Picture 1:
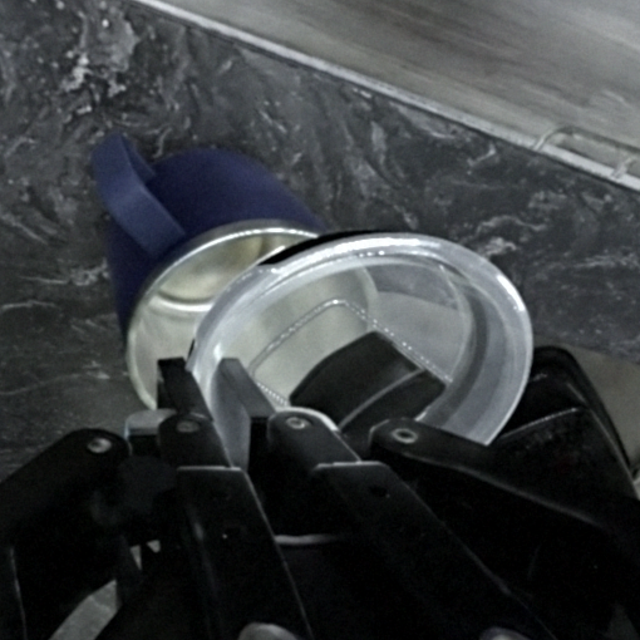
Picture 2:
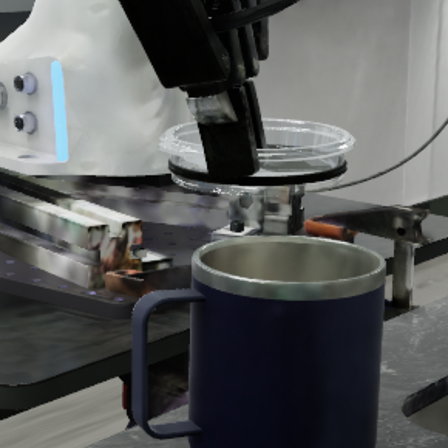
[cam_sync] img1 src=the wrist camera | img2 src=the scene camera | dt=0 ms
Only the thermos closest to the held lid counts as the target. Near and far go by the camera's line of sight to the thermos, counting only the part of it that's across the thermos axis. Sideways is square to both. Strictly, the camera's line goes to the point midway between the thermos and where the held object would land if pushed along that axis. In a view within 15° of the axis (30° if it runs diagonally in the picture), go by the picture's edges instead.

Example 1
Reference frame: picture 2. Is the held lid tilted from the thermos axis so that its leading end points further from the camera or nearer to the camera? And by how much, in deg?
0 degrees
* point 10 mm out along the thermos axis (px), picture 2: (290, 236)
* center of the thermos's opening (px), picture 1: (252, 345)
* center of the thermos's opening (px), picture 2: (290, 257)
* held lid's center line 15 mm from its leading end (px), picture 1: (344, 384)
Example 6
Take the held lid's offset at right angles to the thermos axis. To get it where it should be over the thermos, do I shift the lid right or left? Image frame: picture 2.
right
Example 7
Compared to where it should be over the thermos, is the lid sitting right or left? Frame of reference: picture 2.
left
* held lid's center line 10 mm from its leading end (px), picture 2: (258, 159)
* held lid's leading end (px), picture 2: (258, 180)
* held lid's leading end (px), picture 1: (322, 353)
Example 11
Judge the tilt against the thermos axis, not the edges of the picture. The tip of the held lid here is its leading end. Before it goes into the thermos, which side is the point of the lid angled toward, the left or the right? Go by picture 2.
It's angled toward the right.
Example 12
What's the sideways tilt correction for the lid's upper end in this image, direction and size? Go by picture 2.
Right, 2°
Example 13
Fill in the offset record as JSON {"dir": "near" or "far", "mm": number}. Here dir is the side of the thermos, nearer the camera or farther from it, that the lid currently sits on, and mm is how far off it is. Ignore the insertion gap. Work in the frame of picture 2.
{"dir": "far", "mm": 13.1}
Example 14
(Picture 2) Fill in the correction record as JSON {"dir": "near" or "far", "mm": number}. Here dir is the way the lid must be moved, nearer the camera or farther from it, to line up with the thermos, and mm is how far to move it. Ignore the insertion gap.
{"dir": "near", "mm": 13.1}
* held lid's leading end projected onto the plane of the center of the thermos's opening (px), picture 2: (255, 249)
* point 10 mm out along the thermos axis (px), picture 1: (261, 361)
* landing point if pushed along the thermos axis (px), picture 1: (284, 297)
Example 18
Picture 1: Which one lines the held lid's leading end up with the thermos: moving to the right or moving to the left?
left
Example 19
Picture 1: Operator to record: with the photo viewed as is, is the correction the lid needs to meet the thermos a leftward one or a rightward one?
Leftward
